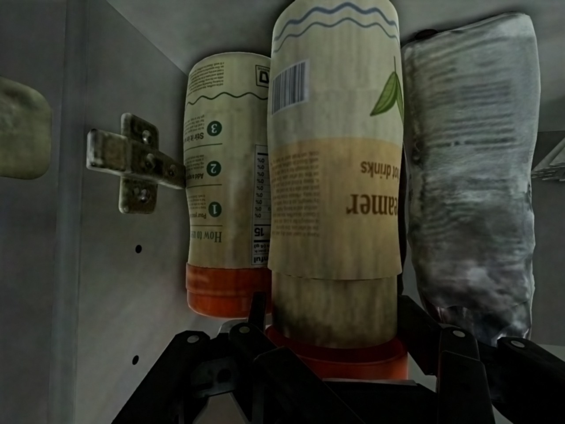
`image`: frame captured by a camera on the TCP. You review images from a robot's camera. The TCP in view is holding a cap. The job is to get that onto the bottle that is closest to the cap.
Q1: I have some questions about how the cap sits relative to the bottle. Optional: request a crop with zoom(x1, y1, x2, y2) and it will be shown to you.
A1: zoom(210, 124, 510, 424)
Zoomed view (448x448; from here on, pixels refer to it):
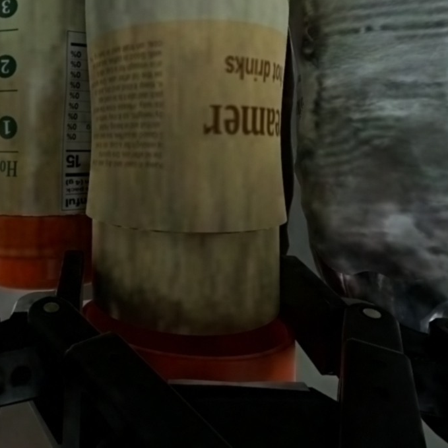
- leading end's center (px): x=182, y=315
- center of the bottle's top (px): x=182, y=294
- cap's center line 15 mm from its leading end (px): x=181, y=359
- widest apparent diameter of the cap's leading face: 216 px
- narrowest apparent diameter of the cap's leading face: 68 px
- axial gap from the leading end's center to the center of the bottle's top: 5.2 mm
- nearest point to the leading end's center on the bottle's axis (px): x=183, y=308
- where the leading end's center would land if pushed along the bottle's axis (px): x=182, y=300
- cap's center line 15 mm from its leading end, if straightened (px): x=182, y=357
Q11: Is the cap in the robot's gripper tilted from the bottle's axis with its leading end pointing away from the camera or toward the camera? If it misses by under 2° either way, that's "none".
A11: away
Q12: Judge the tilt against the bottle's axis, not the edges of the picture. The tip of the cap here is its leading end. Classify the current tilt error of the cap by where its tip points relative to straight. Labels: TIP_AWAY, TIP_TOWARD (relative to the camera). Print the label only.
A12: TIP_AWAY
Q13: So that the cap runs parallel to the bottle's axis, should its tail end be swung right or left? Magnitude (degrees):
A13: right, 1°
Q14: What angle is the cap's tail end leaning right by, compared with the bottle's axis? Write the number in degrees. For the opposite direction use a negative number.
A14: -1
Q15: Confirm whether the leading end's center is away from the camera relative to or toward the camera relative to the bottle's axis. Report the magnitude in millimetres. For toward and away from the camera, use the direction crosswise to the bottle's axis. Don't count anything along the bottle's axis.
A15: toward, 6.4 mm
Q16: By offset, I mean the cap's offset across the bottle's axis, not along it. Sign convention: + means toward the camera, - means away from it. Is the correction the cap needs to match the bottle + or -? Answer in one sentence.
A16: The correction is -.
